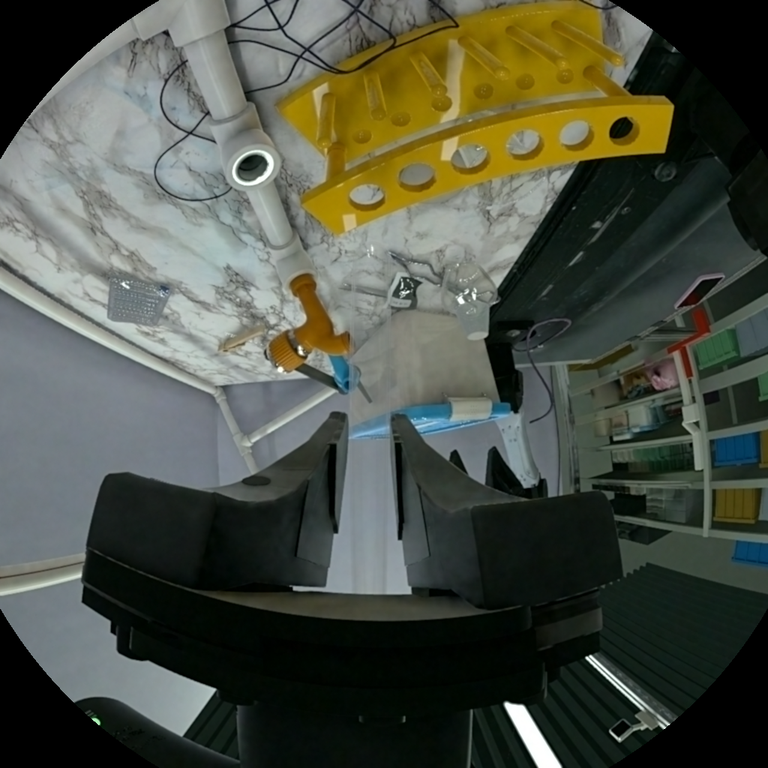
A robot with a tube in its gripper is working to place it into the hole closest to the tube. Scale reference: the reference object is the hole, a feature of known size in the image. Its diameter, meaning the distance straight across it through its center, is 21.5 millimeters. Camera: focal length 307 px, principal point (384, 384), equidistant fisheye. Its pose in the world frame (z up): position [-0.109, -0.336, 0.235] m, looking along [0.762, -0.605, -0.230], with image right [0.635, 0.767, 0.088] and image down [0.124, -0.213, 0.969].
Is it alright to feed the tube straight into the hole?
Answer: No. Tilt the tube's tail end 5.8° right and 11.4° closer to the camera, pivoting on its leading end. Then slide it straight in.

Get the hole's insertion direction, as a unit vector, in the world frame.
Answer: [0.00, 0.00, -1.00]

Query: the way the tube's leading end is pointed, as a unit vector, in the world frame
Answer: [-0.09, 0.20, -0.98]

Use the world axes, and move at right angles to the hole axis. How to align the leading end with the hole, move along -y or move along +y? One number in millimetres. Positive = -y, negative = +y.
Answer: 0.1

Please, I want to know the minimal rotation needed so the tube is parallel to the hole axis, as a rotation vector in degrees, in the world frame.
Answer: [-12, -5, 0]
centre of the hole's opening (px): (367, 198)
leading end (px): (372, 243)
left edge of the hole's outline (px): (348, 200)
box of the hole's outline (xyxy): [348, 184, 385, 211]
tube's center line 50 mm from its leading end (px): (370, 335)
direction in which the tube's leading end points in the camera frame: [0.01, -1.00, 0.03]
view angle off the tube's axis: 61.9°
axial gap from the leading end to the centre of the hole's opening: 36.1 mm
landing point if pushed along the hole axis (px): (368, 199)
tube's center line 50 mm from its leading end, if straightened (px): (380, 328)
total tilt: 12.8°
